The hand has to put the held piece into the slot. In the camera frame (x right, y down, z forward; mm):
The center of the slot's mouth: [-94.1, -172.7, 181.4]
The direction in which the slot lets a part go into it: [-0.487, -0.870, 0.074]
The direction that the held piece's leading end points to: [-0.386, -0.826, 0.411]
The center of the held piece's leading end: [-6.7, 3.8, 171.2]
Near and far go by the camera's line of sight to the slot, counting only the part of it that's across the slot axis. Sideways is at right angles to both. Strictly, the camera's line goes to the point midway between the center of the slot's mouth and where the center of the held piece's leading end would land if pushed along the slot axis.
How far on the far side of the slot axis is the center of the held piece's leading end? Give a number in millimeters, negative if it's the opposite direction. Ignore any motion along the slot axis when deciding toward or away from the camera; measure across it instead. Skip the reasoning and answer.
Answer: +4

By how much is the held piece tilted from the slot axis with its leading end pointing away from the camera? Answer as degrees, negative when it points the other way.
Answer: +20

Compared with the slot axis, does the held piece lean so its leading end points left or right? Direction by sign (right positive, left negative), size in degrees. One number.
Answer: +4

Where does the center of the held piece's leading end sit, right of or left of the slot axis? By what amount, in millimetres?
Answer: 10 mm left
